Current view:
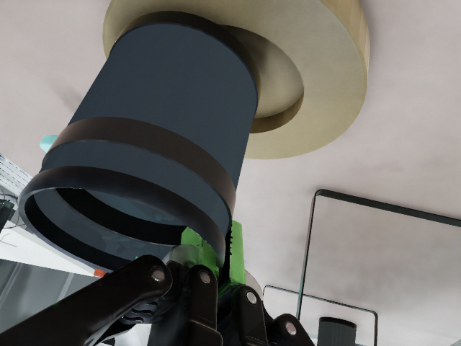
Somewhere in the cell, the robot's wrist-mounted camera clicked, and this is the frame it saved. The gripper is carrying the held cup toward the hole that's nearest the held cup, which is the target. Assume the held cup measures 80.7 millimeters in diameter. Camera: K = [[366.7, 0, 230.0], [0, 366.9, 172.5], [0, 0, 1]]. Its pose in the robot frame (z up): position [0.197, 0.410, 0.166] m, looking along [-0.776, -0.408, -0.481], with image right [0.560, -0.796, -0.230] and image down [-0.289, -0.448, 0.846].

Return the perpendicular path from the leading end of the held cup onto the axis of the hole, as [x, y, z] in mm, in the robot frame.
[5.4, -22.3, 0.0]

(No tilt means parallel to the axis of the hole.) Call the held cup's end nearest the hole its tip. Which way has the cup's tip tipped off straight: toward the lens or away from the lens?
Away from the lens, by 7°.

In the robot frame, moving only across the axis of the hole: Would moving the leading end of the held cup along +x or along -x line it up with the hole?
+x

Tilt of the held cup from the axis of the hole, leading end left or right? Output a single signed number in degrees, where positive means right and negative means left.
0

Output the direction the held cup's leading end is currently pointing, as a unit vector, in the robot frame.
[-0.11, -0.03, -0.99]
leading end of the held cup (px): (187, 80)
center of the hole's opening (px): (229, 87)
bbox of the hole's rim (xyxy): [157, 24, 304, 133]
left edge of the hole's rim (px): (157, 60)
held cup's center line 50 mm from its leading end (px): (159, 150)
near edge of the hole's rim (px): (253, 32)
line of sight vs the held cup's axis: 43°
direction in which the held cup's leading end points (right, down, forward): [0.19, -0.79, 0.58]
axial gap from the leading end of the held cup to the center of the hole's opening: 0.77 cm
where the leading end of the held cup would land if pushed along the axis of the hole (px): (191, 70)
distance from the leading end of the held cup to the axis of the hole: 2.30 cm
